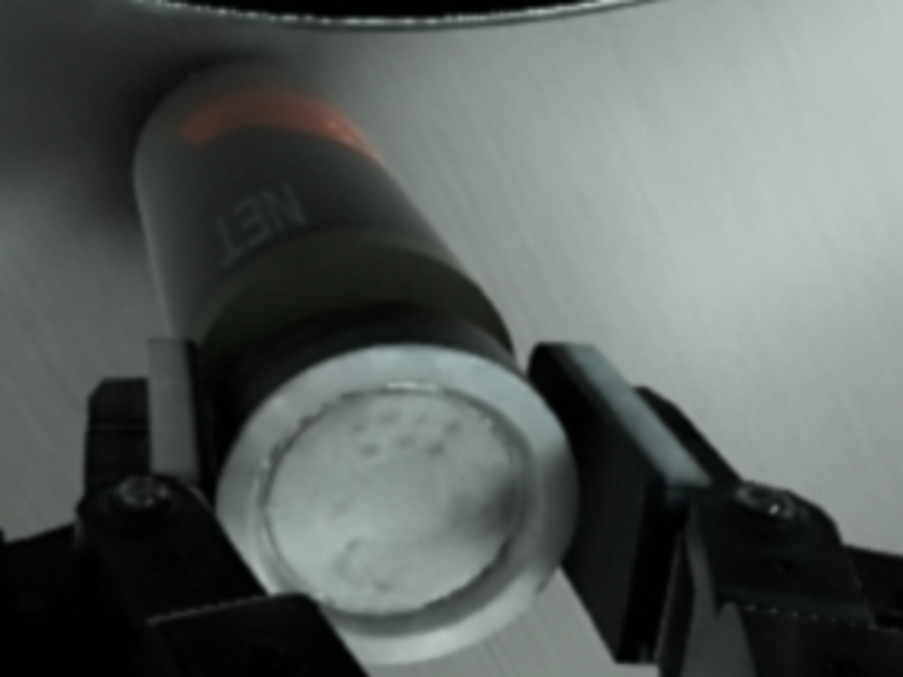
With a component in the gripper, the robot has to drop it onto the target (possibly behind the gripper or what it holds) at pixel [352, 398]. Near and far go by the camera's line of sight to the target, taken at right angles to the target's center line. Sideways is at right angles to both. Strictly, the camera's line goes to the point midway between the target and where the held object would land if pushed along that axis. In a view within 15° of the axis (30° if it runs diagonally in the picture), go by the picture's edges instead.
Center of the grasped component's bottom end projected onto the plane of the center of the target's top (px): [362, 435]

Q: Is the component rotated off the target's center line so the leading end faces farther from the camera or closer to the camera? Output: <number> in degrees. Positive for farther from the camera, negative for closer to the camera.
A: 2
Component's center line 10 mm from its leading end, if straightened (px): [391, 503]

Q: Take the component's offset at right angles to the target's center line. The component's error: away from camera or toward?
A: Away from the camera.
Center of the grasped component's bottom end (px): [371, 457]
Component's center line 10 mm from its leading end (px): [389, 501]
